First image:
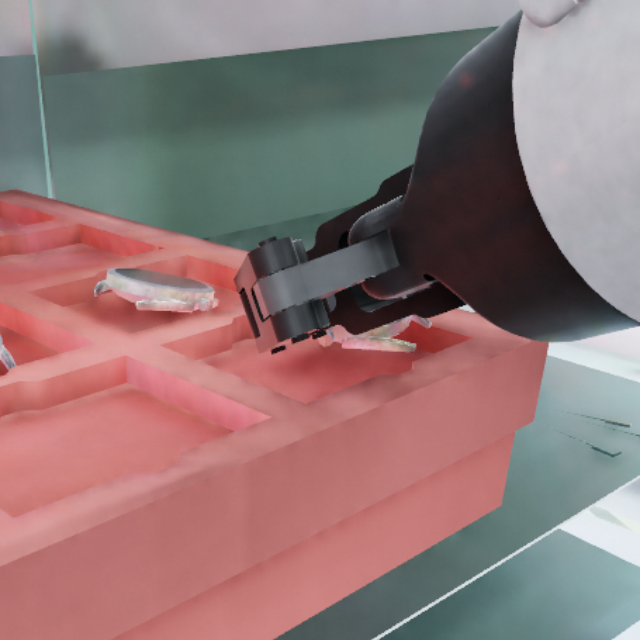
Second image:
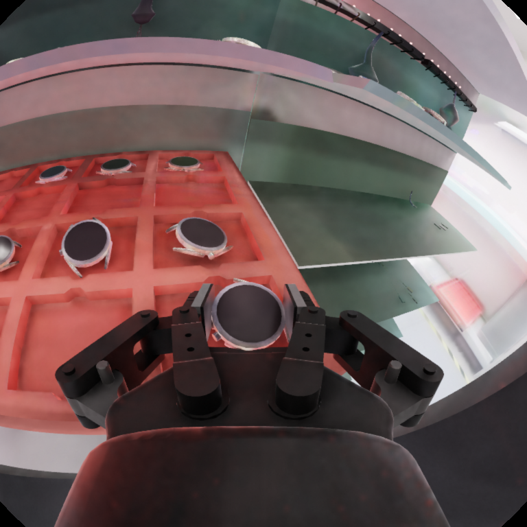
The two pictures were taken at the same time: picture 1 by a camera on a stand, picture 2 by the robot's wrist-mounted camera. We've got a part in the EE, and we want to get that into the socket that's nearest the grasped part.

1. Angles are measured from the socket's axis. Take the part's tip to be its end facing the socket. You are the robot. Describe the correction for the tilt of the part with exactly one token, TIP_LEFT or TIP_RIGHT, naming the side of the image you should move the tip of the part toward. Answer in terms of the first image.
TIP_RIGHT
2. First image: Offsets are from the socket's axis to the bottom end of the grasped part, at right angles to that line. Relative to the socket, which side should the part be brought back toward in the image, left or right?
Left
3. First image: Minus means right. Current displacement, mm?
-10 mm
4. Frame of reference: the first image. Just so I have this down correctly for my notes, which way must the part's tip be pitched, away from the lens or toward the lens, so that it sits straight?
Toward
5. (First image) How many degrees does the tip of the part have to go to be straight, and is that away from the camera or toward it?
6°, toward the camera
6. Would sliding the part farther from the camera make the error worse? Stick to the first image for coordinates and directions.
Yes
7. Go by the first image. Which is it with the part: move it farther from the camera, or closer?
Move it closer to the camera, 8 mm.
